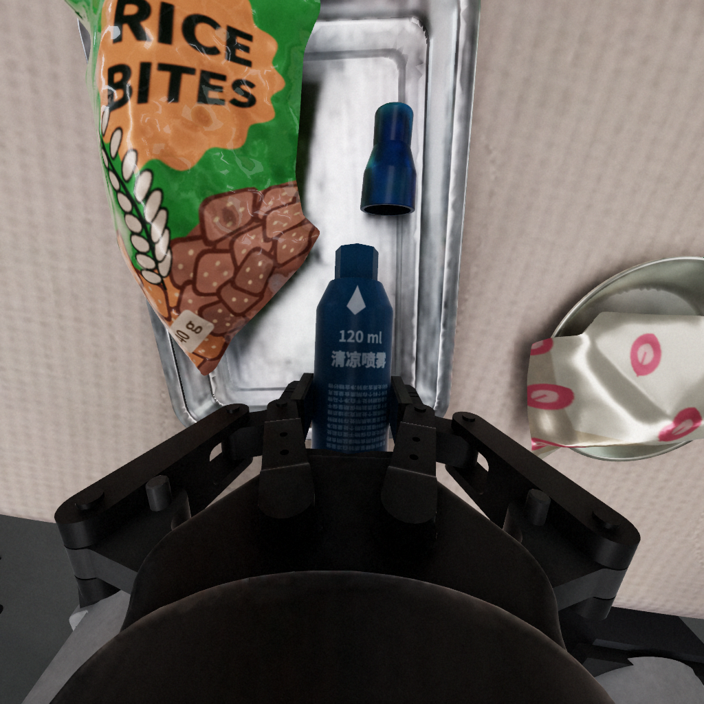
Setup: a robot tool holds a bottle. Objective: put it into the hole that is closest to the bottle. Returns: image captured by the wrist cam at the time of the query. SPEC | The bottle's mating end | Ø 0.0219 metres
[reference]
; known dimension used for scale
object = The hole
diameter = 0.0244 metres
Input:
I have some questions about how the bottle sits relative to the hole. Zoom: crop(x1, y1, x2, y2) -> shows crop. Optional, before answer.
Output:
crop(200, 160, 500, 460)
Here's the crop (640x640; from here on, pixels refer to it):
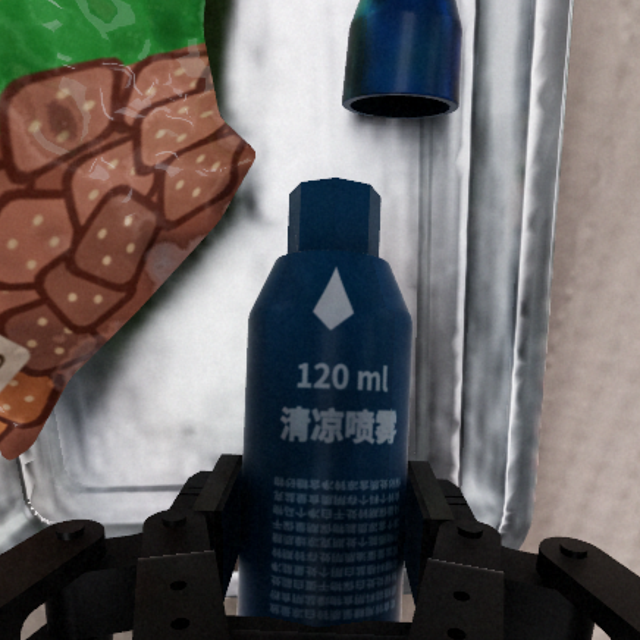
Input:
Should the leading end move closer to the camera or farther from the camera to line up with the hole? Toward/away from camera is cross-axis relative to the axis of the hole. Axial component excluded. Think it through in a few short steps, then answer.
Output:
Leading end at (335, 195), hole at (399, 107)
Gap along the axis ≈ 21.6 mm
Pushed straight in, it lands at (339, 101)
Its miss has a component of 3.5 px closer to the camera
Scale that way ≈ 0.9 px/mm
Offset = 3.5 / 0.9 = 3.9 mm
Final answer: farther
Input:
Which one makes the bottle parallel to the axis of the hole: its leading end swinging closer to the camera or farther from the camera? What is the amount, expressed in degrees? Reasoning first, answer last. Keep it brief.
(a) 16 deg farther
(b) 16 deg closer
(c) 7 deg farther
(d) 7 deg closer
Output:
If it were straight, the bottle would be seen about 86° from end-on
It's seen about 70° from end-on
Its tail end leans 86 - 70 = 16° closer to the camera, so its leading end points farther from the camera
Final answer: b
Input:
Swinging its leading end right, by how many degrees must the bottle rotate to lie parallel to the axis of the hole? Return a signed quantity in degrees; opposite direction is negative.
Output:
1
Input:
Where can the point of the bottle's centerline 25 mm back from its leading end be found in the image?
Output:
(331, 292)
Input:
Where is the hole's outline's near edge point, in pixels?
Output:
(402, 95)
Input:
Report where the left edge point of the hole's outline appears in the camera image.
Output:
(349, 105)
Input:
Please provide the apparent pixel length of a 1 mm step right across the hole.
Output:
4.0
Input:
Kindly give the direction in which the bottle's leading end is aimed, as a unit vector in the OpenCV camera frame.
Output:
[0.04, -1.00, -0.01]
